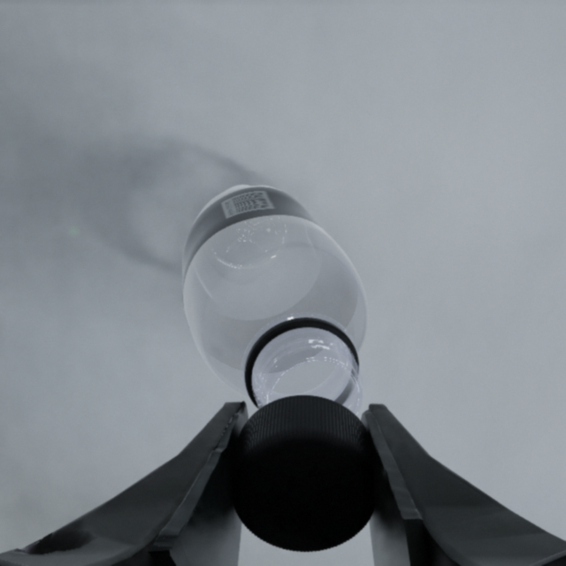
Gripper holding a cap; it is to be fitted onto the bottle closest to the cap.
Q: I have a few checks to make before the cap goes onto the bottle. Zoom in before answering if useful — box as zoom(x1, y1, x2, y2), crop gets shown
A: zoom(180, 286, 460, 566)
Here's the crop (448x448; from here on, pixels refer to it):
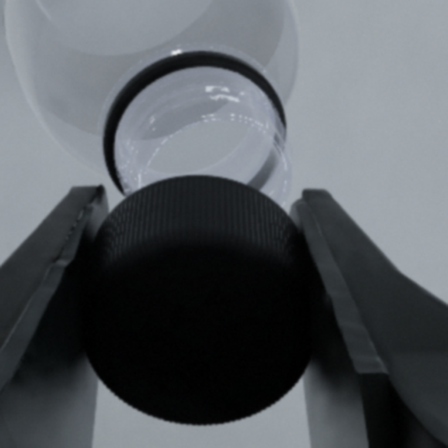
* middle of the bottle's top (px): (214, 185)
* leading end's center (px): (198, 268)
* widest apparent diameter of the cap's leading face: 218 px
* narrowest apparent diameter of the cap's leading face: 182 px
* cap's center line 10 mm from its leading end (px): (198, 316)
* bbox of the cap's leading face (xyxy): [90, 174, 307, 356]
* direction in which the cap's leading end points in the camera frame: [0.04, -0.35, 0.94]
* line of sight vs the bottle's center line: 34°
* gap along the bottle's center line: 16 mm
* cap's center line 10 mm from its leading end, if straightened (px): (214, 316)
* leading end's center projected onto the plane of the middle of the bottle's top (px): (178, 207)
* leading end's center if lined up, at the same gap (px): (239, 245)

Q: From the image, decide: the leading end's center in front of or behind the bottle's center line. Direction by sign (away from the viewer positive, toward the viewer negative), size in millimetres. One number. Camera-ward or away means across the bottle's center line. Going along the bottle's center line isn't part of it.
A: 1

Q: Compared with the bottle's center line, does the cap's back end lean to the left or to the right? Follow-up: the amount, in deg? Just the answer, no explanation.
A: 11° left

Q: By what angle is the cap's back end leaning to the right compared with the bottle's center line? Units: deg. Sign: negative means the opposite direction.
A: -11

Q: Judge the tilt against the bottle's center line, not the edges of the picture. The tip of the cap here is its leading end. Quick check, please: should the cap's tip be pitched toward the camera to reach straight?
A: Yes

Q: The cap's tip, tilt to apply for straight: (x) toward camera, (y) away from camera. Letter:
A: x

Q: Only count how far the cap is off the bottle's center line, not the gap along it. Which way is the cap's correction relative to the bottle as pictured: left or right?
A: Right

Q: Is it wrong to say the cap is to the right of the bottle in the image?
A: Yes
